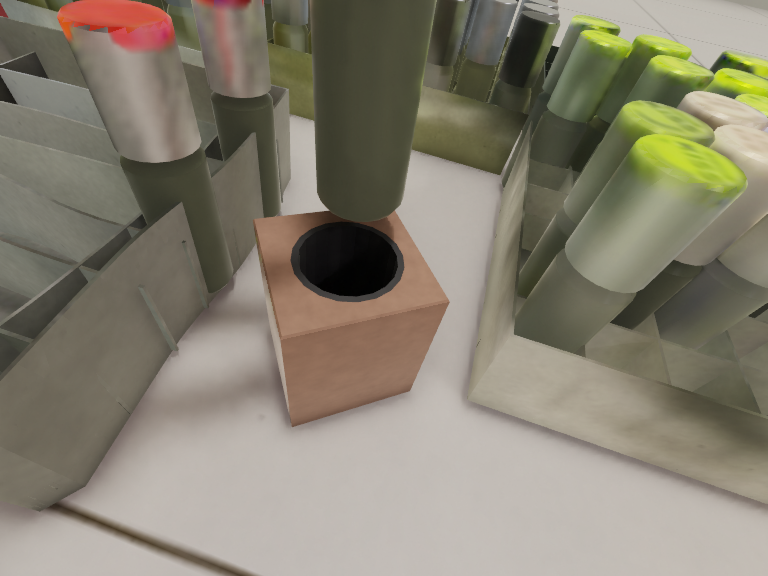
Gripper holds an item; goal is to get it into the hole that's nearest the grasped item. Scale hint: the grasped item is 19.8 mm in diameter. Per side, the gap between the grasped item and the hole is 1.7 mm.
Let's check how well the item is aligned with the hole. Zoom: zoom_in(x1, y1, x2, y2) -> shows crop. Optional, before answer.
zoom_in(70, 0, 510, 440)
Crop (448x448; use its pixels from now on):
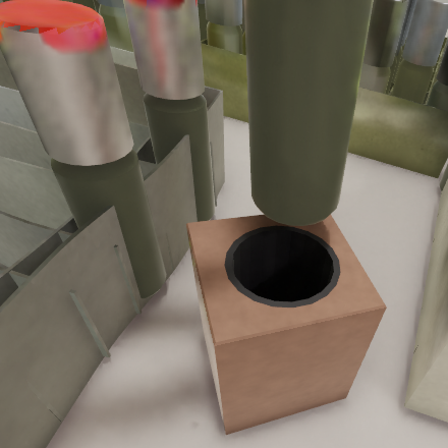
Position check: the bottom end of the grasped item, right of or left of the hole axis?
Right
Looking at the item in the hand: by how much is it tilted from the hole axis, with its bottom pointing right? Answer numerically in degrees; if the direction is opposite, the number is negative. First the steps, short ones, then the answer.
Bottom at [295, 202]
30 mm back along its center line: [305, 54]
If it were straight, that would be at [311, 56]
The difference has a component of 6.7 px left
At about 5.88 px/mm, that's 6.7 / 5.88 = 1.1 mm
Its upper end leans asin(1.1 / 30) = 2° that way, so its bottom points right
Answer: 2
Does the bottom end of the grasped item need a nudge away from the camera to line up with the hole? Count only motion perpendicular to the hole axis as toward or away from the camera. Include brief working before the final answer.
Bottom at [295, 202], hole at [283, 262]
Gap along the axis ≈ 9.2 mm
Pushed straight in, it lands at [292, 233]
Its miss has a component of 30.3 px away from the camera
Scale that way ≈ 2.8 px/mm
Offset = 30.3 / 2.8 = 10.8 mm
Answer: No
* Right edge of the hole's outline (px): [334, 268]
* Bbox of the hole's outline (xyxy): [232, 229, 333, 301]
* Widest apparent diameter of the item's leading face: 83 px
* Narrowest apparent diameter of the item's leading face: 48 px
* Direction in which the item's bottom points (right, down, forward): [-0.10, 0.66, 0.74]
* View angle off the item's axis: 56 degrees
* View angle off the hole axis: 46 degrees
